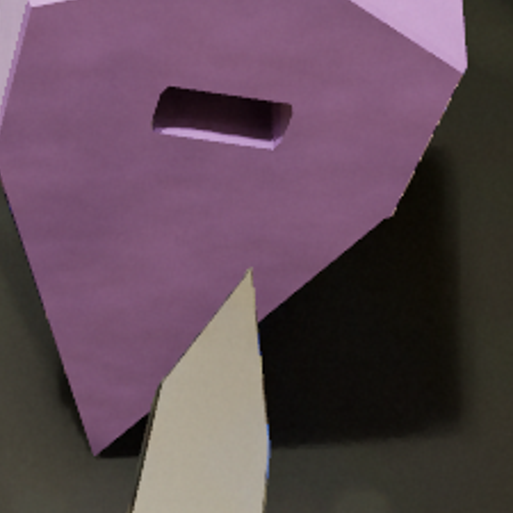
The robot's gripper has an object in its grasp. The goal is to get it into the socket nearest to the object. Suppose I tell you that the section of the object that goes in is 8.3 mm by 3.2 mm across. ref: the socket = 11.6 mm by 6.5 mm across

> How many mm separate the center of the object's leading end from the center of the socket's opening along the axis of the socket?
18.5 mm

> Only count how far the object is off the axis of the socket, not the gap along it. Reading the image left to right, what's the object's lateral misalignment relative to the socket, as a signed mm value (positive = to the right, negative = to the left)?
+2.1 mm

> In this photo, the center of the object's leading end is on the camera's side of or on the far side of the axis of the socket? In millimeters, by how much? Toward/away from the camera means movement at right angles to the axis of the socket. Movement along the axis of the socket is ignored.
camera's side, 3.2 mm

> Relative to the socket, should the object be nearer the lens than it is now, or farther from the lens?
Farther

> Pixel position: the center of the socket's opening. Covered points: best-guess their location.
(221, 118)

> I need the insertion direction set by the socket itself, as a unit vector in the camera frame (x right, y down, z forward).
[-0.01, -0.82, 0.57]

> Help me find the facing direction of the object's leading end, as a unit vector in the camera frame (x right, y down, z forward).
[0.20, -0.80, 0.57]

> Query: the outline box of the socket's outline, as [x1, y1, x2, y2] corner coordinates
[147, 85, 296, 150]

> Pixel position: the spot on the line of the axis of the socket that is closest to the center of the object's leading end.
(221, 296)

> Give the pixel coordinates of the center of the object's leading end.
(247, 273)

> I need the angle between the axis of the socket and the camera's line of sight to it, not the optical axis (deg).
51.6°

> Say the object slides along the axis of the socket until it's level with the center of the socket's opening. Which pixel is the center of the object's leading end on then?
(246, 94)

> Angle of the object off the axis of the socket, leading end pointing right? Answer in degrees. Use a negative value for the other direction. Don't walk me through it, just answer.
11.8

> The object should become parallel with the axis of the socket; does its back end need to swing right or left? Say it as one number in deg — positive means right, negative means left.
11.8
